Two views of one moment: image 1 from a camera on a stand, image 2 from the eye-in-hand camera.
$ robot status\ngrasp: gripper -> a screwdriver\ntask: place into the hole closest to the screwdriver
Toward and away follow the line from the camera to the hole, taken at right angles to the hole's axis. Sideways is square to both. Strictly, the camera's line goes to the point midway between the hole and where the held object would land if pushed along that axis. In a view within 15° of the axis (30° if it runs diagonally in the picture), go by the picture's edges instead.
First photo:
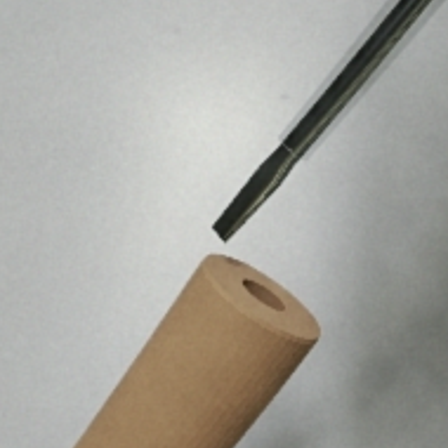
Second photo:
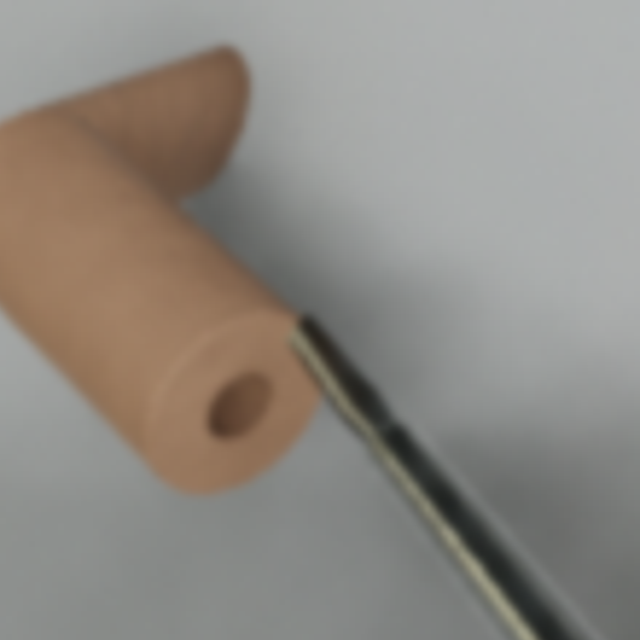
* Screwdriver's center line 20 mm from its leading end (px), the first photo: (327, 106)
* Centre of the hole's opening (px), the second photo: (240, 406)
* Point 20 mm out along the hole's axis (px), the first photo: (360, 152)
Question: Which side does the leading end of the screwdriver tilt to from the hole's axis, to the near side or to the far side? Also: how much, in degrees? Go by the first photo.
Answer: 2° to the far side
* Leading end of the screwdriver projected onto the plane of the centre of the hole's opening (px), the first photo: (207, 251)
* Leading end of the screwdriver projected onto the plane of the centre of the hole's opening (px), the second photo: (279, 310)
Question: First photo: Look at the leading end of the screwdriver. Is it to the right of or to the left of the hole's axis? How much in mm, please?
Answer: 8.5 mm left
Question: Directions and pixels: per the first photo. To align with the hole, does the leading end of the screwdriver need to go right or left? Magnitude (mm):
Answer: 8.5 mm right
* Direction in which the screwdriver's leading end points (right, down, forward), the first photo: [-0.61, 0.75, 0.24]
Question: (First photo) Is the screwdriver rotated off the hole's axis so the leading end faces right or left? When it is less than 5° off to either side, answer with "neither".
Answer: Left
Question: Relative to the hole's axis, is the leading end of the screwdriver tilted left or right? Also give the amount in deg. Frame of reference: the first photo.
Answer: 7° left
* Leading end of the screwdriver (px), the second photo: (297, 326)
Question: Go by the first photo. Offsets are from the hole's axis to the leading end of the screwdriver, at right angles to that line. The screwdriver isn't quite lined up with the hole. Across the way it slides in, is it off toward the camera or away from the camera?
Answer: away
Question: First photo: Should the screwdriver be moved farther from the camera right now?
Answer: No
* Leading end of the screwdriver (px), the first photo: (218, 235)
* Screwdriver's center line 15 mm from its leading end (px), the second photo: (400, 454)
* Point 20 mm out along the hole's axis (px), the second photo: (389, 552)
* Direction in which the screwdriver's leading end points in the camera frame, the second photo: [-0.52, -0.56, 0.65]
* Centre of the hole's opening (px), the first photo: (263, 294)
